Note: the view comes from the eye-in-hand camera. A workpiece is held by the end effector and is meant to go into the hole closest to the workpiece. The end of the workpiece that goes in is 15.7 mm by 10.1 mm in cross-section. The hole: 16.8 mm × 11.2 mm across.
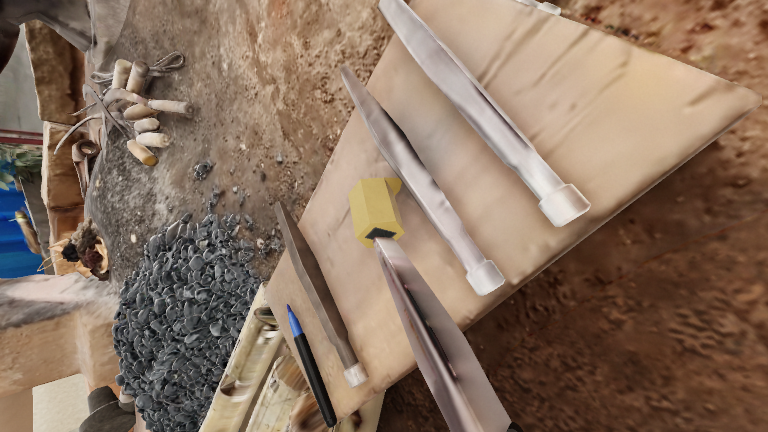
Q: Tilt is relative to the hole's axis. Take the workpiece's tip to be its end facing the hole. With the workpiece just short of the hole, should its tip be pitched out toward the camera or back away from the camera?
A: Out toward the camera

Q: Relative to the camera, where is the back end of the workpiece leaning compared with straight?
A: Toward the camera

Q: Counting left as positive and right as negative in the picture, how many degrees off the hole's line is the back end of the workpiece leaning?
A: -10°

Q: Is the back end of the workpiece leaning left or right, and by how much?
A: Right, 10°

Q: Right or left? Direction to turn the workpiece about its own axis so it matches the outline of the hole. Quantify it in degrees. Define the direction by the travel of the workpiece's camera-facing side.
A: 11° right

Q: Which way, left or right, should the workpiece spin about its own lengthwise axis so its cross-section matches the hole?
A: Right

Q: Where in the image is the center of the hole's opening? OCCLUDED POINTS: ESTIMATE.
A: [380, 235]

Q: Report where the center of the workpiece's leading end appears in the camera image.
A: [382, 239]

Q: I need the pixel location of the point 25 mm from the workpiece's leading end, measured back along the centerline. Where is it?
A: [396, 264]

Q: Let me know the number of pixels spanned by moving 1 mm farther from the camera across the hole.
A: 0.8

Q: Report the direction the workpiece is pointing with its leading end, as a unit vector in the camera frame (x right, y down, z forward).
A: [-0.32, -0.55, 0.77]

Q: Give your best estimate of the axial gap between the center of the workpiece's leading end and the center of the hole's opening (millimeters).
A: 4.9

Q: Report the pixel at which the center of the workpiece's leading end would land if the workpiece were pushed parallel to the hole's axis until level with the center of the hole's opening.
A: [381, 233]
